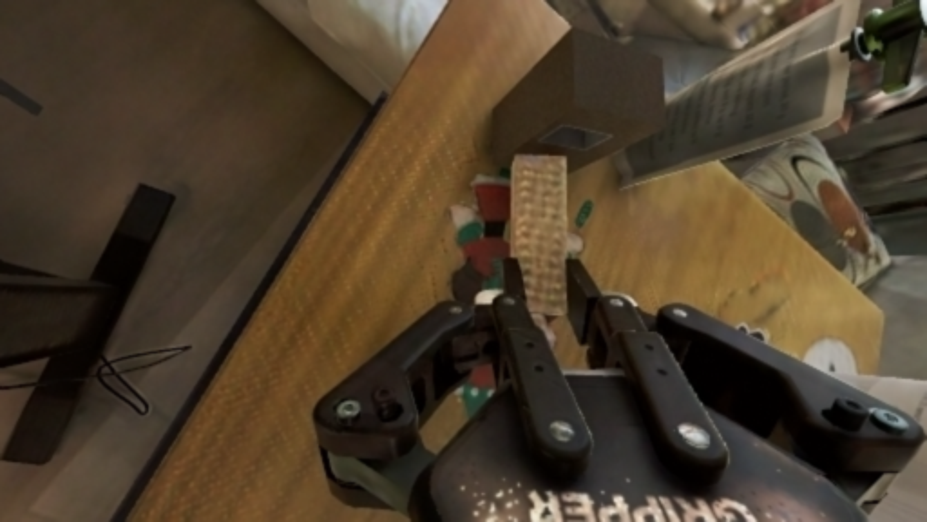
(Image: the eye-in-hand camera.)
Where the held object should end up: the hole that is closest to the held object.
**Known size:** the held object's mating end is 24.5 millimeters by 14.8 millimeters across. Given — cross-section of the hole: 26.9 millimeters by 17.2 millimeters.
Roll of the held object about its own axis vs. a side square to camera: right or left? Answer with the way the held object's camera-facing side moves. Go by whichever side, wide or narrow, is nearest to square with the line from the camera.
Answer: Right
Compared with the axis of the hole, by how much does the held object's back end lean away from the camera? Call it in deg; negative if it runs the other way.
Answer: -5
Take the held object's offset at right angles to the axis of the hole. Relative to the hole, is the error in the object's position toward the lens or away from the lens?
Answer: Away from the lens
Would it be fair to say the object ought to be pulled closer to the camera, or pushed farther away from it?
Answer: pulled
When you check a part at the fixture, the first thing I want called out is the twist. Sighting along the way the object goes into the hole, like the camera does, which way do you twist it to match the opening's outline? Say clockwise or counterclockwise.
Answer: clockwise
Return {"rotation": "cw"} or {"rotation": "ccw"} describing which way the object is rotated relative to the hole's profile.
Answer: {"rotation": "ccw"}
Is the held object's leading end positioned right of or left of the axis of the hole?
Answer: Left
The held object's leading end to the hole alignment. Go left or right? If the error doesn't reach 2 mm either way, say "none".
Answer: Right
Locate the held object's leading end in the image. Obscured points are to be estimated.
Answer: (537, 161)
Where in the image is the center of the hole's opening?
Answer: (575, 138)
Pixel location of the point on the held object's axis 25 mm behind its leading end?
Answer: (537, 210)
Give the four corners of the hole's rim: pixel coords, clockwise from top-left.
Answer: (540, 141), (563, 125), (610, 135), (585, 149)
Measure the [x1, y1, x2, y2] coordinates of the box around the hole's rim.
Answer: [540, 125, 610, 149]
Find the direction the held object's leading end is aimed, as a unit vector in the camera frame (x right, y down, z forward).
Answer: [0.03, -0.98, 0.17]
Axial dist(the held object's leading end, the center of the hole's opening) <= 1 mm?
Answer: No
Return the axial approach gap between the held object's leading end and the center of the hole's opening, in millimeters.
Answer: 7
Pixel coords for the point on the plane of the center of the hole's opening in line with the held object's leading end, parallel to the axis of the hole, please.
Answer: (537, 147)
